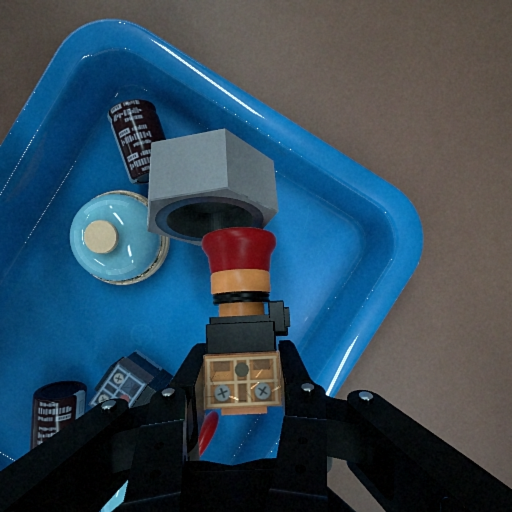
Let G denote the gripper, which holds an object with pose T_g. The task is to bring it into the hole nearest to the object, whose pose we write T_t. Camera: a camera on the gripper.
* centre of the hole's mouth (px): [210, 222]
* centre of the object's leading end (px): [238, 235]
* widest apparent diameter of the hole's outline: 87 px
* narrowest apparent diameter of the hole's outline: 36 px
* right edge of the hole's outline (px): [253, 221]
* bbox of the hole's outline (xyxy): [166, 202, 253, 238]
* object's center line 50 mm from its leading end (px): [242, 334]
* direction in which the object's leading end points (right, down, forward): [-0.05, -0.98, 0.21]
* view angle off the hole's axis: 65.5°
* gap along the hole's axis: 5 mm
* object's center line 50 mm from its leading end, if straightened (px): [244, 334]
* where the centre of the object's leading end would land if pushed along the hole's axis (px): [238, 226]
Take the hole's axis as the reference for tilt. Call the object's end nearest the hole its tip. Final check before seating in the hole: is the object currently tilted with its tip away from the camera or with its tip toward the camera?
It is tilted with its tip 6.5° toward the camera.
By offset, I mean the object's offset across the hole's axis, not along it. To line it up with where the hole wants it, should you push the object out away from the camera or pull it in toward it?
Pull in
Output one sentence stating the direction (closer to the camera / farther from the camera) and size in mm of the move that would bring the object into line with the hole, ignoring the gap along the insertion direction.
Move it 6 mm closer to the camera.
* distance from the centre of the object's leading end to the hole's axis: 15 mm
